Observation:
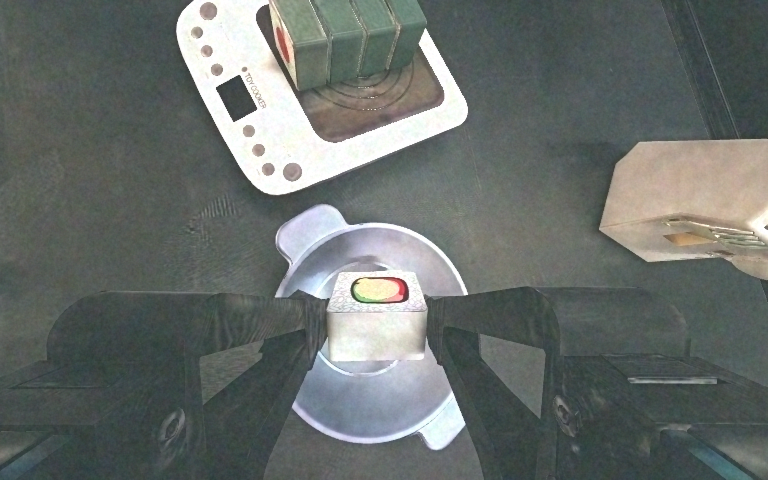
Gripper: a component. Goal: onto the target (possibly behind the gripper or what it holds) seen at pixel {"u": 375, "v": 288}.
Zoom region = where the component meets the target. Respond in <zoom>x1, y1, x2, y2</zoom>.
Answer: <zoom>320, 210, 490, 380</zoom>
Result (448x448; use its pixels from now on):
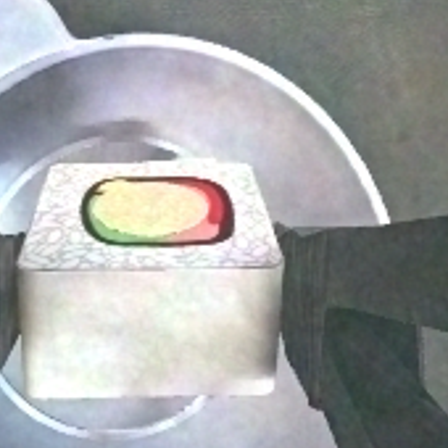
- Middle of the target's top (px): (145, 207)
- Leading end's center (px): (151, 219)
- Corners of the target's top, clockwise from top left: (67, 167), (213, 156), (221, 245), (72, 262)
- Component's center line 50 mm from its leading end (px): (154, 379)
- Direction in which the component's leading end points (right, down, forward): [-0.03, -0.28, 0.96]
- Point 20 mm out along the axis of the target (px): (166, 209)
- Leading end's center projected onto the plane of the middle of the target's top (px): (140, 217)
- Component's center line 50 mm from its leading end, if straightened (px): (225, 231)

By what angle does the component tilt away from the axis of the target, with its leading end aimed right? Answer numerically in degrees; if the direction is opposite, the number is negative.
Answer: 11

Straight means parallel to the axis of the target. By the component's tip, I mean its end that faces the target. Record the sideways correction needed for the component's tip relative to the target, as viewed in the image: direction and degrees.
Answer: Left, 11°

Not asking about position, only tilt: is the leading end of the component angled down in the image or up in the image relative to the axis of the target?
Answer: Up

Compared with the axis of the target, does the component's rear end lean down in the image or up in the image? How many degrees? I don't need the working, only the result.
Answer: Down, 26°

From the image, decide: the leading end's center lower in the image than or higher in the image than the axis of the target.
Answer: Lower

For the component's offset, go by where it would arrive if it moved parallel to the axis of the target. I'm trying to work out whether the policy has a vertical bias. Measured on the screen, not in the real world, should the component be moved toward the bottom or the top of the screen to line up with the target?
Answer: Top
